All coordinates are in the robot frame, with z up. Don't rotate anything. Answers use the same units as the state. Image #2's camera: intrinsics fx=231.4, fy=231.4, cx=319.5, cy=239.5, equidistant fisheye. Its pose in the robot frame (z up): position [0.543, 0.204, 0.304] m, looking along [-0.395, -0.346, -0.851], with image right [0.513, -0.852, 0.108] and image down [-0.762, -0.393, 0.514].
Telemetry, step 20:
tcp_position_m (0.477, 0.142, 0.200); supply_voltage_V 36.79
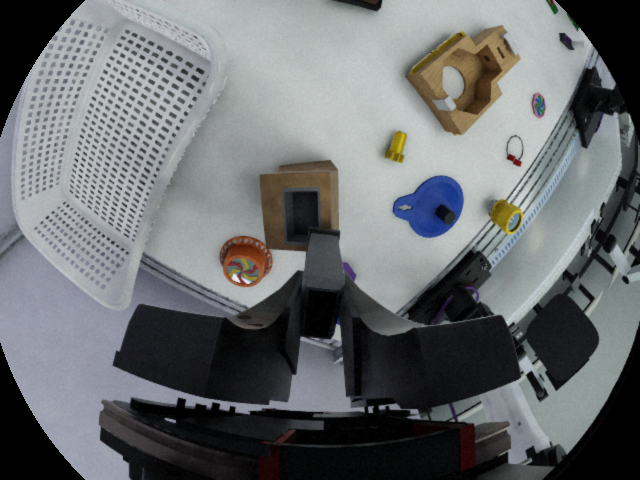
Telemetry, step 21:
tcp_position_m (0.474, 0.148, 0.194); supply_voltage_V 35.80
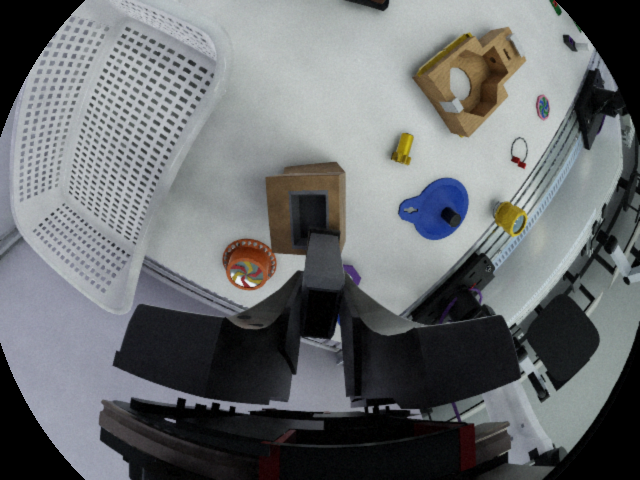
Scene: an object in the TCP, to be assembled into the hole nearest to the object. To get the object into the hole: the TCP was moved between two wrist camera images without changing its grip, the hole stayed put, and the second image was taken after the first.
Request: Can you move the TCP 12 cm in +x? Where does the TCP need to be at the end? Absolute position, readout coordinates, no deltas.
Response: (0.594, 0.148, 0.194)

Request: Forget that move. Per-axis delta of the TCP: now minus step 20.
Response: (-0.003, 0.006, -0.006)

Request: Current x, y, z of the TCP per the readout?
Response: (0.474, 0.148, 0.194)

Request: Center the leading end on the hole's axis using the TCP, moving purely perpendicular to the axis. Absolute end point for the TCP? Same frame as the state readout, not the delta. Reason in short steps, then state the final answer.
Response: Now at (0.474, 0.148, 0.194)
Move by (0.014, 0.022, -0.009)
x: 0.474 + 0.014 = 0.488
y: 0.148 + 0.022 = 0.170
z: 0.194 - 0.009 = 0.185
=> (0.488, 0.170, 0.185)
